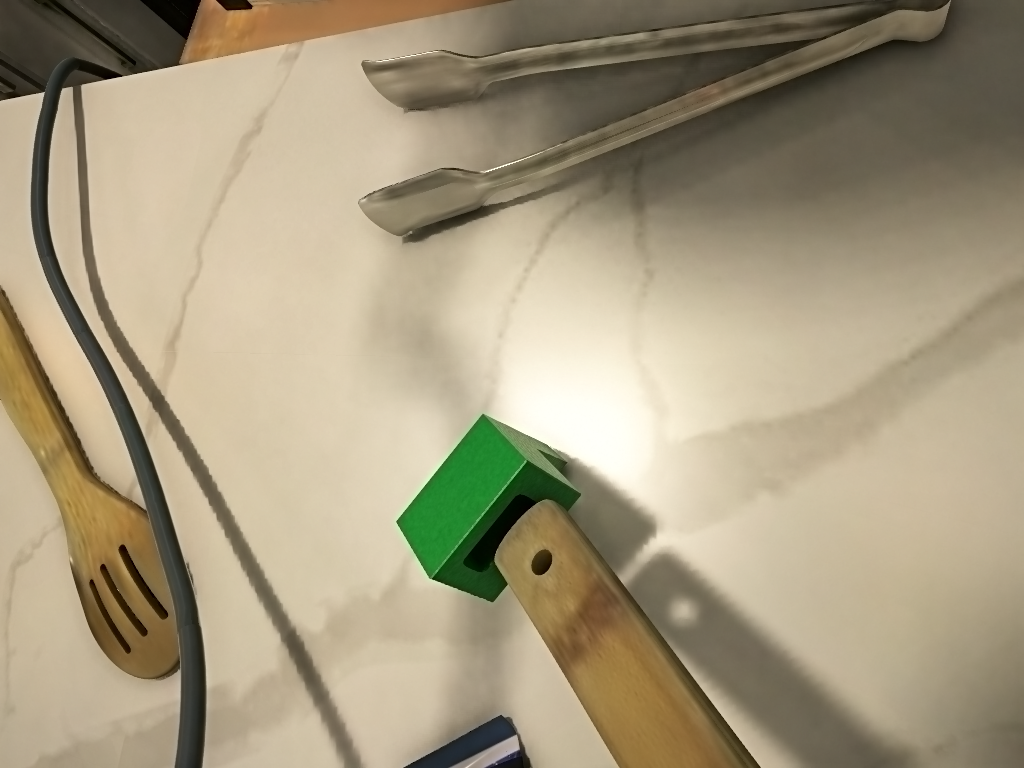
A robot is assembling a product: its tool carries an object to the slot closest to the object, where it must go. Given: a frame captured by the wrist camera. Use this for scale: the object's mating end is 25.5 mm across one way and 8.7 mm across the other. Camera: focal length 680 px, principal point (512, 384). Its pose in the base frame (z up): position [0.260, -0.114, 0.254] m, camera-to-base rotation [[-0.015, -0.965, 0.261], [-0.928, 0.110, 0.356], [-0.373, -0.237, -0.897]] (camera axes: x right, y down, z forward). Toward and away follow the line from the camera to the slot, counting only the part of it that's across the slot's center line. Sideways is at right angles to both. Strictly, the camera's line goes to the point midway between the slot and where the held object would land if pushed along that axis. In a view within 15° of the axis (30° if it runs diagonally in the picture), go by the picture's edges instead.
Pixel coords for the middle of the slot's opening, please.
(501, 533)
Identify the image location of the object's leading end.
(522, 527)
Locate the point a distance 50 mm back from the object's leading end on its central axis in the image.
(607, 651)
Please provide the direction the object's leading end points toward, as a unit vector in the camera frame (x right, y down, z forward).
[-0.39, -0.41, 0.82]
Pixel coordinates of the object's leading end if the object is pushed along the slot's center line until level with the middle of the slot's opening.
(518, 522)
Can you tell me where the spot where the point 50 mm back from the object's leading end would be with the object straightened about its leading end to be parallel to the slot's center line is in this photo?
(624, 651)
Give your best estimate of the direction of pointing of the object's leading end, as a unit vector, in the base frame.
[0.62, 0.61, -0.50]
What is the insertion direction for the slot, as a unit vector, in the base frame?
[0.63, 0.67, -0.40]
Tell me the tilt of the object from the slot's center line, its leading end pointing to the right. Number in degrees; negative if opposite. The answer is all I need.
+4
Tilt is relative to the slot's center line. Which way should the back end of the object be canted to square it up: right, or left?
It should be canted right.
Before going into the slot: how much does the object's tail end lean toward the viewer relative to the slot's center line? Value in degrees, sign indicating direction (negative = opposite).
+5
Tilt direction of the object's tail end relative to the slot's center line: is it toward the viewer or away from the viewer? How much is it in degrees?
toward, 5 deg
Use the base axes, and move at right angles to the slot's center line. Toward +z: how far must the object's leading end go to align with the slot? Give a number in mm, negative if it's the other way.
+2.4
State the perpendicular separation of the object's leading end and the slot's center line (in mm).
6.3 mm
